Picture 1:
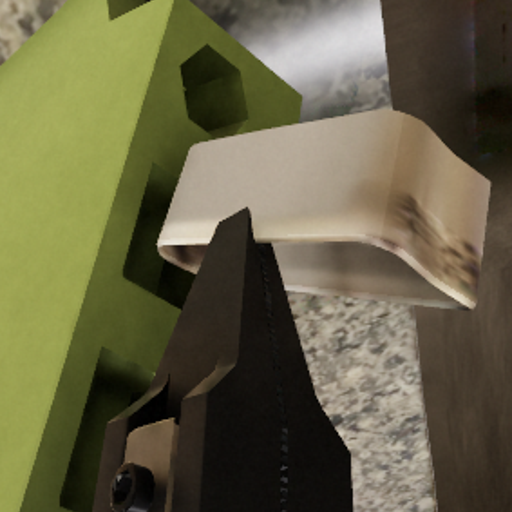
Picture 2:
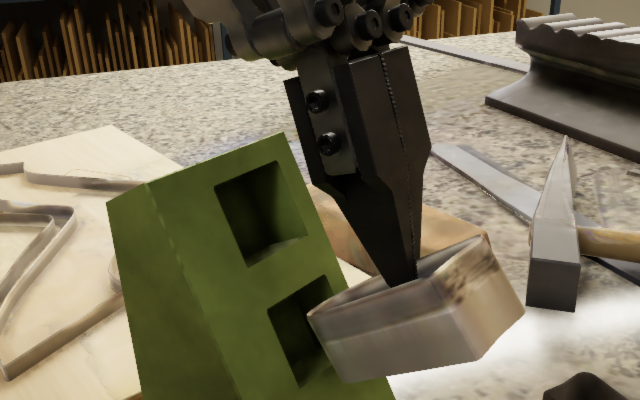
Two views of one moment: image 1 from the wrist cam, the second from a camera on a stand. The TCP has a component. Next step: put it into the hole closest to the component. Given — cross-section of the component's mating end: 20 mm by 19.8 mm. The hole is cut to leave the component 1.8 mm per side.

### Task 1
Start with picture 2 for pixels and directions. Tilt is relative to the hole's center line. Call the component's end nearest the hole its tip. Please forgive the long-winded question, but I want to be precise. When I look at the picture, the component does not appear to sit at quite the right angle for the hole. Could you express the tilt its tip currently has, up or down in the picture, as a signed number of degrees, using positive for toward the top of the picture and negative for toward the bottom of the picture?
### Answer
-8°
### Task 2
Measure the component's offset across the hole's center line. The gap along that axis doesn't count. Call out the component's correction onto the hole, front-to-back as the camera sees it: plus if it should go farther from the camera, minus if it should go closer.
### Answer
-4.2 mm
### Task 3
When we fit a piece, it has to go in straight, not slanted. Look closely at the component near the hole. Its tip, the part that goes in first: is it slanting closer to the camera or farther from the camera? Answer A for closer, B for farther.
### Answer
B
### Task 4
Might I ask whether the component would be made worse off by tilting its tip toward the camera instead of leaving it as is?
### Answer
No
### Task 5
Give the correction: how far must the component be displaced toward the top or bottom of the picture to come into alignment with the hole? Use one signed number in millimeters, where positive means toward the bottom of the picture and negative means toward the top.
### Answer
-2.9 mm
